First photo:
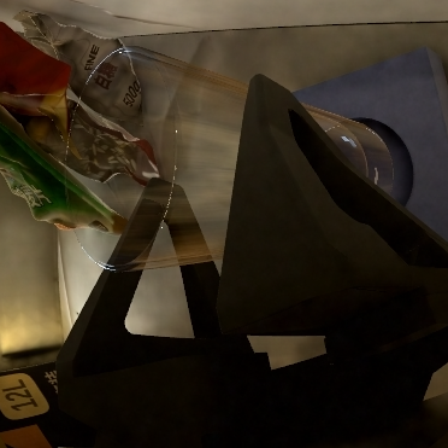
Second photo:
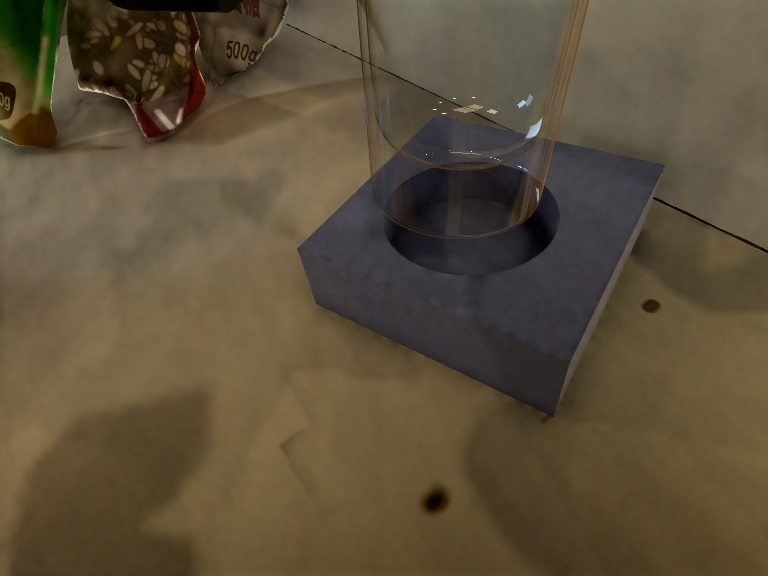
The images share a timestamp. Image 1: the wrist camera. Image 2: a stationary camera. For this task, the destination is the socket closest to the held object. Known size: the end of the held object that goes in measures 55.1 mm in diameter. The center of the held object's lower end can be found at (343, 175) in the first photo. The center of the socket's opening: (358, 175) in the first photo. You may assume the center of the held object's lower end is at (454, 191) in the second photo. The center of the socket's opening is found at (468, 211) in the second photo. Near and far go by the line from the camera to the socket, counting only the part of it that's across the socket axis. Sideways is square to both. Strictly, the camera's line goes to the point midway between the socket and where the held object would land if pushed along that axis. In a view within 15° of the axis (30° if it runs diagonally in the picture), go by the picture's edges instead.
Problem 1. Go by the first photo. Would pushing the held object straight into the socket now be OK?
Not yet. Swing the held object's tail end 7 degrees toward the bottom of the picture, pivoting on its leading end. Shift the held object 1.6 mm toward the bottom of the picture and 5.7 mm toward the viewer. Then guide it straight in.
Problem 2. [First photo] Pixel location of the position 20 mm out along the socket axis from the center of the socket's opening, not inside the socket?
(340, 179)
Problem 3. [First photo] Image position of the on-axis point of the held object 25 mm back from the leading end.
(317, 174)
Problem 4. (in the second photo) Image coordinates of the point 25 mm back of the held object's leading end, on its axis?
(460, 118)
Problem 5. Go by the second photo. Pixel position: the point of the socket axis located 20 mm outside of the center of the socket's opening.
(469, 160)
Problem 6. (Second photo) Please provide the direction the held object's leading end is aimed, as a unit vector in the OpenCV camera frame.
[0.03, 0.73, 0.68]
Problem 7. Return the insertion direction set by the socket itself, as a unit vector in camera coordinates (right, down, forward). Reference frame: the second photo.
[0.12, 0.66, 0.74]
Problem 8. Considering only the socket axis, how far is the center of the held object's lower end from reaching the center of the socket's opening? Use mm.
5.5 mm
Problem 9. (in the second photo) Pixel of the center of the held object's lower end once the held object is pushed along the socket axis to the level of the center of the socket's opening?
(454, 204)
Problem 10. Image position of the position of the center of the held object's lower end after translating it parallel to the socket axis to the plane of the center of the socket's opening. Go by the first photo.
(348, 174)
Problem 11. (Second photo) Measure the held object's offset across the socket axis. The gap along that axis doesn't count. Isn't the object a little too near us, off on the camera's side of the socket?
No
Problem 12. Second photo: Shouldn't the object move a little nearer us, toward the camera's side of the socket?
Yes
